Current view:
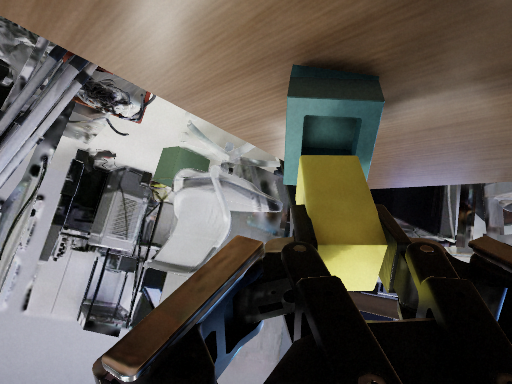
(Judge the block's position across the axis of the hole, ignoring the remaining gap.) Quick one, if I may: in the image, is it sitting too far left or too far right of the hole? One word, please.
left

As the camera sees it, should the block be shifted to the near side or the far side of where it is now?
the near side

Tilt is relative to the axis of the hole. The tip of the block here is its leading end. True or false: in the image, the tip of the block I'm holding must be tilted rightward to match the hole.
True

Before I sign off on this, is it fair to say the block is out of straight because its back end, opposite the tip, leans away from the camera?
Yes

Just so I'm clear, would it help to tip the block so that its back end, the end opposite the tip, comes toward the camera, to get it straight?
Yes

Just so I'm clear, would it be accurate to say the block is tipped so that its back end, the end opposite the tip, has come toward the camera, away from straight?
No
